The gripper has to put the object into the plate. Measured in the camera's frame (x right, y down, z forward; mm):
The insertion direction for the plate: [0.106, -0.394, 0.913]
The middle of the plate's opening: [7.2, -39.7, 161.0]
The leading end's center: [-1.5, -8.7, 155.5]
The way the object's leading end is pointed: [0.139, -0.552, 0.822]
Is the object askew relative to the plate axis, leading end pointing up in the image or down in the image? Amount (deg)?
Up, 10 degrees
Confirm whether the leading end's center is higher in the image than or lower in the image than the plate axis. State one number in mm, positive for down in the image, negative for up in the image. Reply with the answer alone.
+26.3
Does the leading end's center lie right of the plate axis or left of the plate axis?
Left
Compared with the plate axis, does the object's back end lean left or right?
Left
